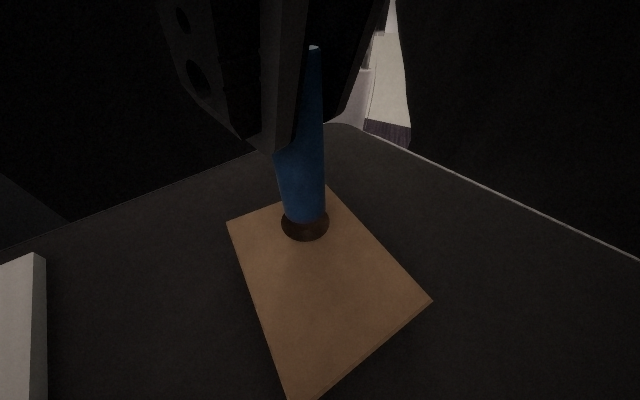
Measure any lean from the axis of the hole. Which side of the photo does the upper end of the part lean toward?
The left.
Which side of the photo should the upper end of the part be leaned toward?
The right.
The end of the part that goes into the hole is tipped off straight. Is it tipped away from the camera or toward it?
toward
